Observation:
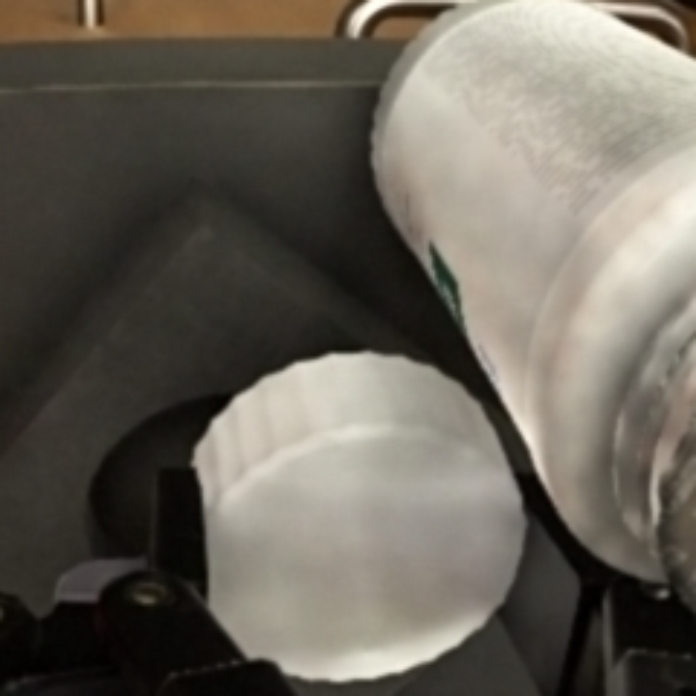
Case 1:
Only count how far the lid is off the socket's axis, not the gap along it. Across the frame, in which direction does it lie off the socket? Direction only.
right
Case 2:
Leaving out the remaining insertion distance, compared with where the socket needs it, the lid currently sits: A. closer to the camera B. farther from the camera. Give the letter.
A
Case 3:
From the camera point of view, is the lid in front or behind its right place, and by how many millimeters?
In front, 11 mm
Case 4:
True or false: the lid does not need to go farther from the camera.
False
